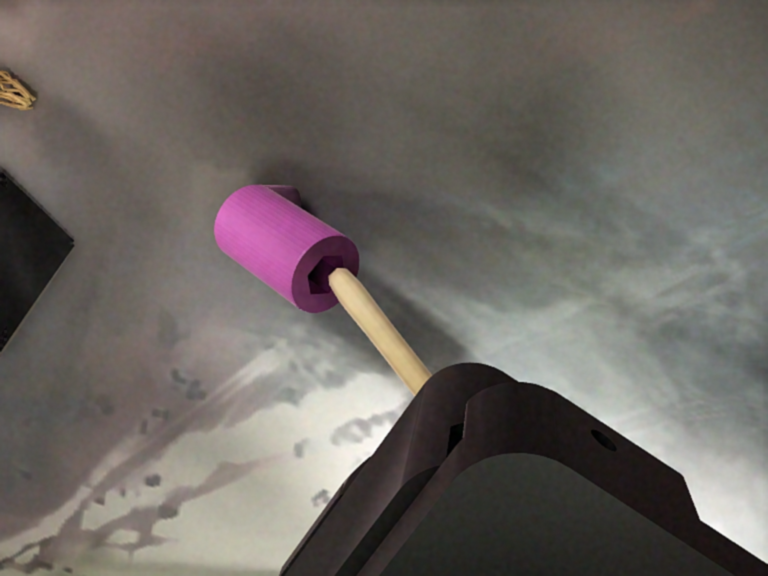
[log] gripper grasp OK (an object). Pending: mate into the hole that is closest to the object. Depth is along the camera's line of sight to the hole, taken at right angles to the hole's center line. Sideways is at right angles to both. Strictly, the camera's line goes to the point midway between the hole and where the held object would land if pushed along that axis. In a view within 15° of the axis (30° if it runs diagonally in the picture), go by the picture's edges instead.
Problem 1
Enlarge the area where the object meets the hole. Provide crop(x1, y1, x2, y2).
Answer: crop(310, 200, 470, 360)
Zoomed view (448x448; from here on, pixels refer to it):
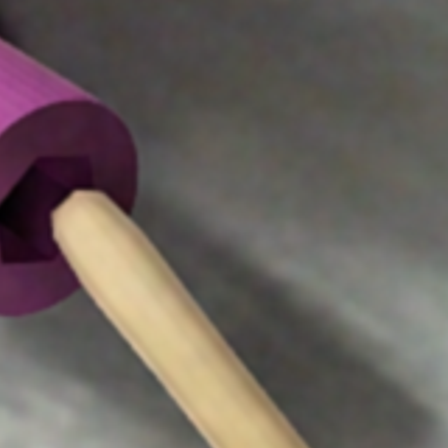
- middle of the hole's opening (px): (45, 209)
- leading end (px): (72, 206)
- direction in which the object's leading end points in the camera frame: [-0.48, -0.58, 0.65]
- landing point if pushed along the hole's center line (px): (61, 199)
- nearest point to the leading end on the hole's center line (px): (56, 216)

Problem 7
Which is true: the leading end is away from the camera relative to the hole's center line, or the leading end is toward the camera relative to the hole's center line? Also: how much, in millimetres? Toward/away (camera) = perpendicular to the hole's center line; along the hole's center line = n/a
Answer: away, 1 mm

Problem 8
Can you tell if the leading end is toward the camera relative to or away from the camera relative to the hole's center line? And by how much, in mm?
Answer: away, 1 mm

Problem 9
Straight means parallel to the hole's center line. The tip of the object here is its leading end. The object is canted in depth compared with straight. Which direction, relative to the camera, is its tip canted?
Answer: Away from the camera

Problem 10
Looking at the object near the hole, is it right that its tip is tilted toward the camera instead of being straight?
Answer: No

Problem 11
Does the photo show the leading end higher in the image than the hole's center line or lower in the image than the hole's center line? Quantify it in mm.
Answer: higher, 2 mm
